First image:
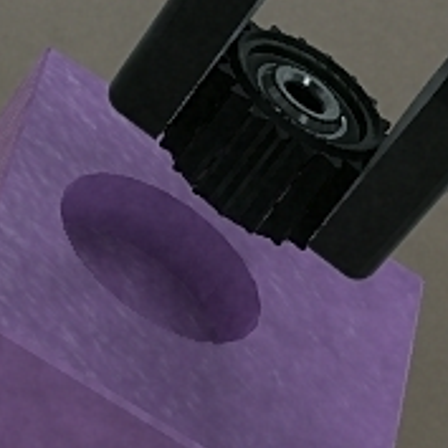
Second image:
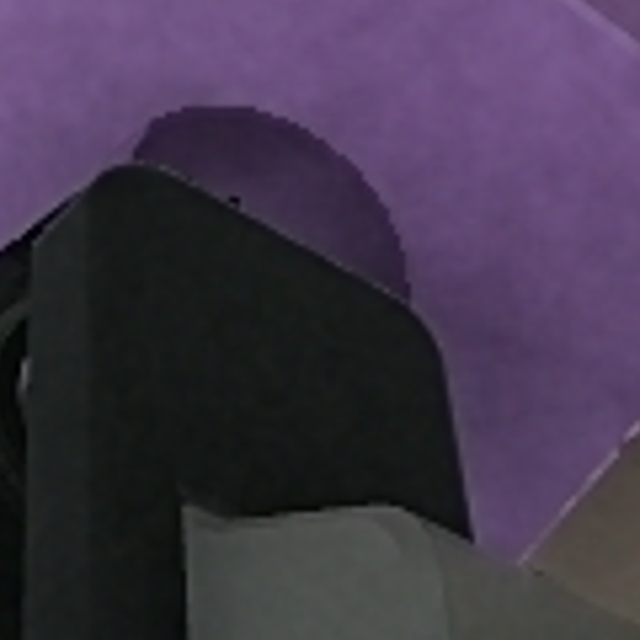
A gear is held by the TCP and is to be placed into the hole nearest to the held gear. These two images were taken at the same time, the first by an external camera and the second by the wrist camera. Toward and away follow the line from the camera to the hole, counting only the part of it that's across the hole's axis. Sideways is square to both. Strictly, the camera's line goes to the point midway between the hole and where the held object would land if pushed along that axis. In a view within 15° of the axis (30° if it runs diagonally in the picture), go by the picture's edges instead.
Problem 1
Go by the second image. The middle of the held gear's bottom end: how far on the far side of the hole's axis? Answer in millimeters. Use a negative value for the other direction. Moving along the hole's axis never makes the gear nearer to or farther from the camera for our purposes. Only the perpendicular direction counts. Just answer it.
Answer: -2
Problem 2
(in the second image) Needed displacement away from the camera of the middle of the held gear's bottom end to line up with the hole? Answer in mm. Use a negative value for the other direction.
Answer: +2
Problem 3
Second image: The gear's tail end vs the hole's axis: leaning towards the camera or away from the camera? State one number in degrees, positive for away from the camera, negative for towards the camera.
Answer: 0
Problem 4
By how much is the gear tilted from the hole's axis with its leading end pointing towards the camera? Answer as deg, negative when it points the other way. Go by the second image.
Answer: 0
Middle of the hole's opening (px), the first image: (161, 257)
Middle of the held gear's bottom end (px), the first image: (241, 178)
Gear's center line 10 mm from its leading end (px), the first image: (301, 101)
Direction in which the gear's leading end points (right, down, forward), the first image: [-0.54, 0.72, 0.43]
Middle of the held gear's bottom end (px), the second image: (179, 337)
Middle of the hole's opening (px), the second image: (238, 274)
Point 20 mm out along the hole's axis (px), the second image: (101, 418)
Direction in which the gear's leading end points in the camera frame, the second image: [0.39, -0.41, 0.83]
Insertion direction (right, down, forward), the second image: [0.37, -0.43, 0.82]
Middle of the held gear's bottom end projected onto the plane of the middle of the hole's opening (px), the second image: (253, 259)
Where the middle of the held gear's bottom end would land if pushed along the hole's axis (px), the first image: (174, 266)
